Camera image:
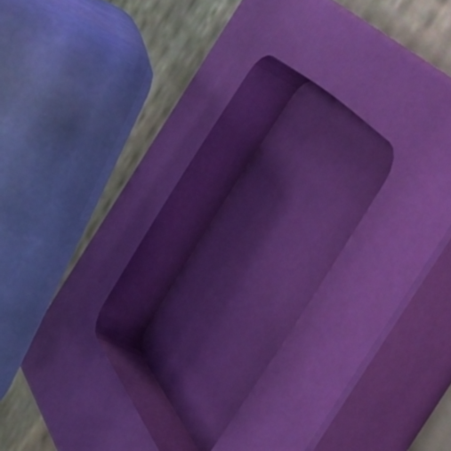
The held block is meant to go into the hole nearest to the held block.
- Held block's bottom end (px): (76, 197)
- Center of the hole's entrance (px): (229, 247)
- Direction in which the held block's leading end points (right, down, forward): [0.86, 0.38, 0.34]
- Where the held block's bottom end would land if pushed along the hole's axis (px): (176, 245)

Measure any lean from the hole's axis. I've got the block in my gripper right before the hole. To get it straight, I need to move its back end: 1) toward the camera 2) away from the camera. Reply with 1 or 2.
1

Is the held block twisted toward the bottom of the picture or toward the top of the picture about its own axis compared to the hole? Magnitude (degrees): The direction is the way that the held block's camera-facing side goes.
0.5° down

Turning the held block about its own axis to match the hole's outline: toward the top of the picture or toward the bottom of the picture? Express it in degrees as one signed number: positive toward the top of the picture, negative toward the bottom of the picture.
0.5

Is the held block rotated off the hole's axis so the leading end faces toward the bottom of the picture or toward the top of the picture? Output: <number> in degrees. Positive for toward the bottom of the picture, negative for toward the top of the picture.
-3.9

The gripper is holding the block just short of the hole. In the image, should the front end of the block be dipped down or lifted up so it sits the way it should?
down

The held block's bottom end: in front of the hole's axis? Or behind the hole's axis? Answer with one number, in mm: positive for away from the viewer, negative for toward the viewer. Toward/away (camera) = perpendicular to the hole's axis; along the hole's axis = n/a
21

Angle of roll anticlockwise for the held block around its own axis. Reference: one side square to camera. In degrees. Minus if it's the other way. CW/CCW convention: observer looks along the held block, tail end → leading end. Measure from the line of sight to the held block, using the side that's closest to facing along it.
-14.1
